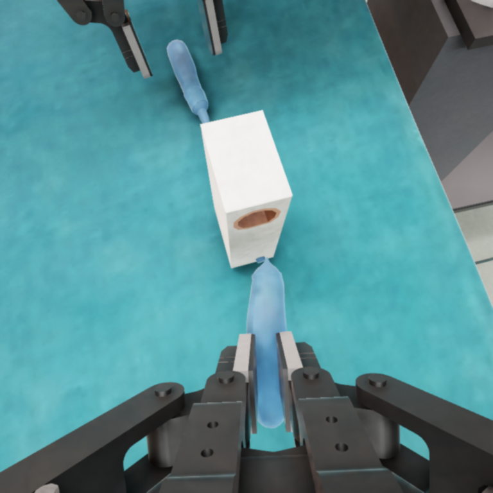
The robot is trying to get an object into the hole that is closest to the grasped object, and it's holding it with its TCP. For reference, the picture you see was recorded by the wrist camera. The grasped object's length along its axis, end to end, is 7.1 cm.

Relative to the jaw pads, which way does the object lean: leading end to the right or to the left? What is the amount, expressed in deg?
4° right
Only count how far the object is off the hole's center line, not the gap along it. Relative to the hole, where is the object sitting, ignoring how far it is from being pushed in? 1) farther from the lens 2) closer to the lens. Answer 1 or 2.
1
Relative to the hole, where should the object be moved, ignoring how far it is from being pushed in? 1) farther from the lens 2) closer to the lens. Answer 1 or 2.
2
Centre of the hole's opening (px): (257, 219)
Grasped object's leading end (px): (267, 256)
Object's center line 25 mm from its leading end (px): (266, 311)
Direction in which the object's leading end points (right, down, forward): [0.03, -0.96, 0.26]
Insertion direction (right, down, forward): [-0.27, -0.92, 0.29]
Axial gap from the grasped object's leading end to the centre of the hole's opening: 16 mm
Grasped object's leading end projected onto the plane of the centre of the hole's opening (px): (257, 224)
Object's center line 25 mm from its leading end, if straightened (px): (283, 309)
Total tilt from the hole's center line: 17°
